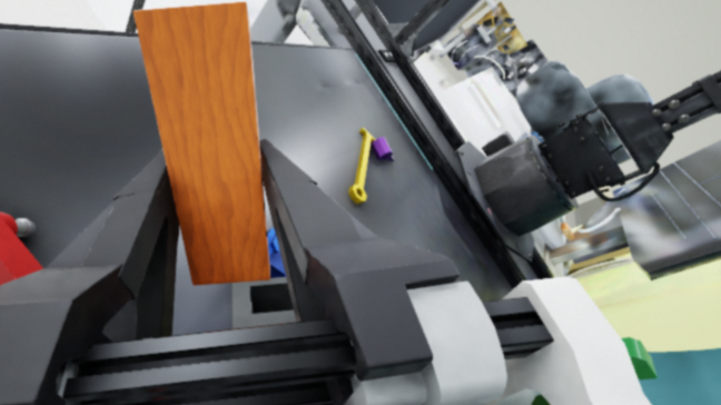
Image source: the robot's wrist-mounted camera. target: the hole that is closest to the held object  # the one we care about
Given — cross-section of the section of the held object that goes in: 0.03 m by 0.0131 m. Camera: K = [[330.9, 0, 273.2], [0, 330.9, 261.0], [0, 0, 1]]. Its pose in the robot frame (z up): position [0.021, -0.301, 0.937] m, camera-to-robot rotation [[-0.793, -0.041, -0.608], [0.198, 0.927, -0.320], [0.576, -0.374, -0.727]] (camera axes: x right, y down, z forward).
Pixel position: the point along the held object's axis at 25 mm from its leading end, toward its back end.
(224, 217)
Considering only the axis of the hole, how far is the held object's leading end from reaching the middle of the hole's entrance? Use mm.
36.6 mm
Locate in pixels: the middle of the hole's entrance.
(283, 296)
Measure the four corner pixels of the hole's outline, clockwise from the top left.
(249, 286), (313, 280), (320, 307), (251, 313)
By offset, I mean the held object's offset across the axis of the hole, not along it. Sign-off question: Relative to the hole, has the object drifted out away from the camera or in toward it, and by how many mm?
In toward the camera, 16.3 mm
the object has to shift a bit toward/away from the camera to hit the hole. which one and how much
away, 16.3 mm
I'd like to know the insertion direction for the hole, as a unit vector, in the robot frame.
[-0.49, 0.41, -0.77]
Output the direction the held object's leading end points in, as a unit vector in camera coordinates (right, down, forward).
[0.07, 0.90, 0.42]
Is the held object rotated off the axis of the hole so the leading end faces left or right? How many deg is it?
1 deg right
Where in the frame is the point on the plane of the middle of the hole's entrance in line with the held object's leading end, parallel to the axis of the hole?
(241, 327)
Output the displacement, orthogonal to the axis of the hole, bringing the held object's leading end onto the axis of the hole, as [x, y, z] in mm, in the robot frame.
[-23.1, -12.4, 8.1]
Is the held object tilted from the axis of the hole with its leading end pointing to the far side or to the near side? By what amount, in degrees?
21 deg to the near side
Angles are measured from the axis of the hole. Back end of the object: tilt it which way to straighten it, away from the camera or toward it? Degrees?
Toward the camera, 21°
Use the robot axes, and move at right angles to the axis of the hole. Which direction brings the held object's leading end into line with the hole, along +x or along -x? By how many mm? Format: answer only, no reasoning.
23.1 mm -x
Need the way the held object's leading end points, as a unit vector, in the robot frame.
[-0.35, 0.71, -0.61]
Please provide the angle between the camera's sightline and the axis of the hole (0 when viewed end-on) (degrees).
37
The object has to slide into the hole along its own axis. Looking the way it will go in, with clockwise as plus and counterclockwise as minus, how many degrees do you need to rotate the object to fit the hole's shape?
-3°
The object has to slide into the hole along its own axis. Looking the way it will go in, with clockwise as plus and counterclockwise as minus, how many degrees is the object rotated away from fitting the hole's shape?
+3°
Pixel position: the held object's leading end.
(232, 277)
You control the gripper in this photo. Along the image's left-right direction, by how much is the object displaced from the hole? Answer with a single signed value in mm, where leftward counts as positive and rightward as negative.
+22.1 mm
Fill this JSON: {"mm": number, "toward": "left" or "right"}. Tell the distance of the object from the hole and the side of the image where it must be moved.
{"mm": 22.1, "toward": "right"}
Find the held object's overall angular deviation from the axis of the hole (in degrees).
21
